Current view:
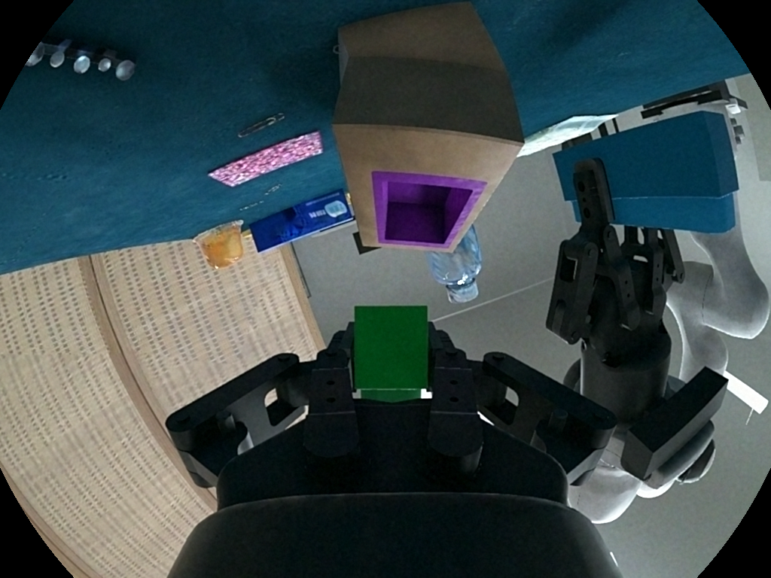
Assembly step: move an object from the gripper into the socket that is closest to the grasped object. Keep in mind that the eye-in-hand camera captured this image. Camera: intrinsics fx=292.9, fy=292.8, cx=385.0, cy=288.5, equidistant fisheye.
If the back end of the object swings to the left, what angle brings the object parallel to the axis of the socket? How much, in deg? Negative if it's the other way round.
4
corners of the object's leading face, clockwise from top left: (354, 305), (427, 305), (415, 307), (365, 307)
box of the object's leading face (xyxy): [354, 305, 427, 307]
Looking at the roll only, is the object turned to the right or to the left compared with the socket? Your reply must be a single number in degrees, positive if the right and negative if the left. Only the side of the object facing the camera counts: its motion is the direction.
0
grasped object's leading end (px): (390, 306)
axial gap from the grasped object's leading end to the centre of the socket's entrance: 41.5 mm
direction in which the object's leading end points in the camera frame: [0.00, -1.00, 0.08]
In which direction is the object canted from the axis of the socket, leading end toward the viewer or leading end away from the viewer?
toward
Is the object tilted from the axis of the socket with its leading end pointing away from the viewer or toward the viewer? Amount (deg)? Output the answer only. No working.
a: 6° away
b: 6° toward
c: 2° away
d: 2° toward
b
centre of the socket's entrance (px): (420, 219)
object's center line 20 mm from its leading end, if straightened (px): (387, 345)
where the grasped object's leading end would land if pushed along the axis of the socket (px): (396, 231)
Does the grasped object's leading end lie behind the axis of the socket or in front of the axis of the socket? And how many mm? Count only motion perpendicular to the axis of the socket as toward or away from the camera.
19.1 mm behind
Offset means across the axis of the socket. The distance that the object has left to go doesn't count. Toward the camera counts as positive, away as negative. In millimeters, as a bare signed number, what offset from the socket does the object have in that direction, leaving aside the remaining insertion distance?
-19.1
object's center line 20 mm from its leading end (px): (390, 345)
